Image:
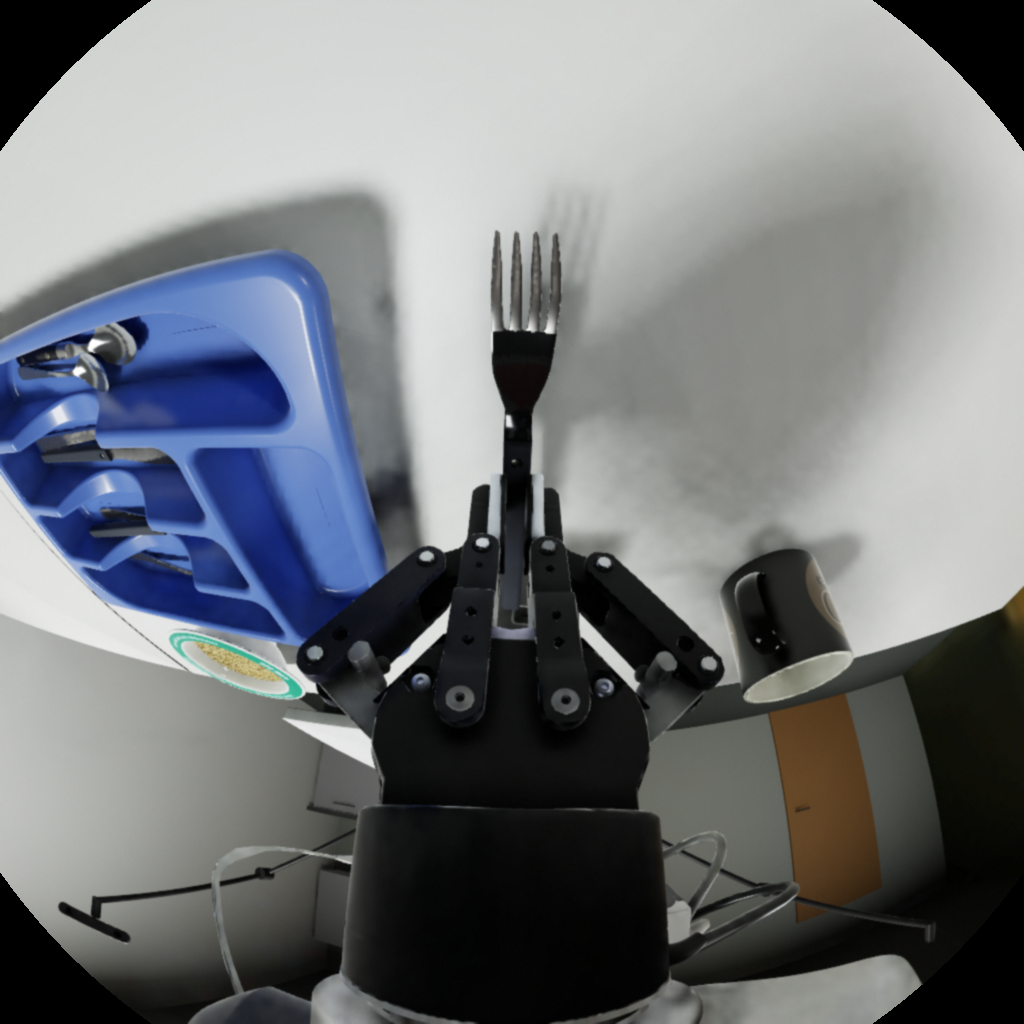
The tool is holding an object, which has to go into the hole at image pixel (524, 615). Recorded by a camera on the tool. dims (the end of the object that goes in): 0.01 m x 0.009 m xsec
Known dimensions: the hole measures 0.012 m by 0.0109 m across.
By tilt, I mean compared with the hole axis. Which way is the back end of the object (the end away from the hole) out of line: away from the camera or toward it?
Away from the camera
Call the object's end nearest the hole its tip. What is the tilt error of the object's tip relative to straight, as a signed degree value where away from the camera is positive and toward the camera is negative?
-4°
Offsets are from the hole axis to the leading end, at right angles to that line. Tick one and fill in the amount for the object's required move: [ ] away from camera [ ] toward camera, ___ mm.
Toward camera, 1.3 mm
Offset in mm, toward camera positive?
-1.3 mm
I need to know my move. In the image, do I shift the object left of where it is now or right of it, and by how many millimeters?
Right of it, 8.0 mm
